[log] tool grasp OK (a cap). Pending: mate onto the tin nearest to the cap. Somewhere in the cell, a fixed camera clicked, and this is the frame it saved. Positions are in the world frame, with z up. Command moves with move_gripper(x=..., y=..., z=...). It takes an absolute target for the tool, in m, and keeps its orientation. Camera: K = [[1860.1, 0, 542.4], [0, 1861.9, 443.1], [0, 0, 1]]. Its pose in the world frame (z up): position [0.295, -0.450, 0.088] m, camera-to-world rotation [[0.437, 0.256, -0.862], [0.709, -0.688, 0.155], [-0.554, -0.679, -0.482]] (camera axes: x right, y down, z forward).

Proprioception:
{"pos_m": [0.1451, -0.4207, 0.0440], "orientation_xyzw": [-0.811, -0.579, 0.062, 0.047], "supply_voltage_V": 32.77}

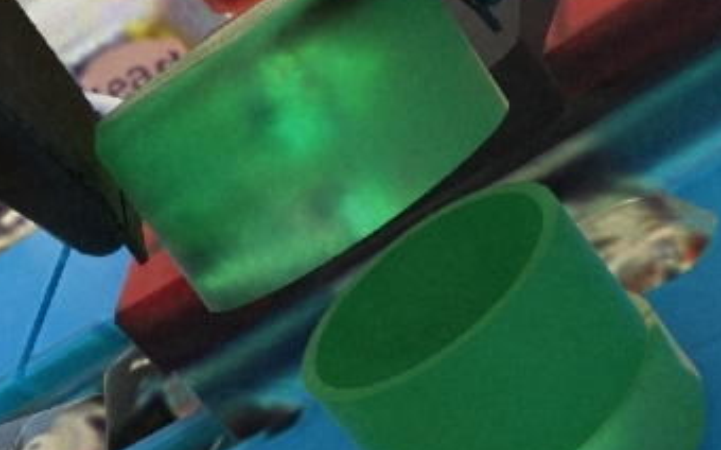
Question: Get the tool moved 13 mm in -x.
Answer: move_gripper(x=0.1321, y=-0.4207, z=0.0440)
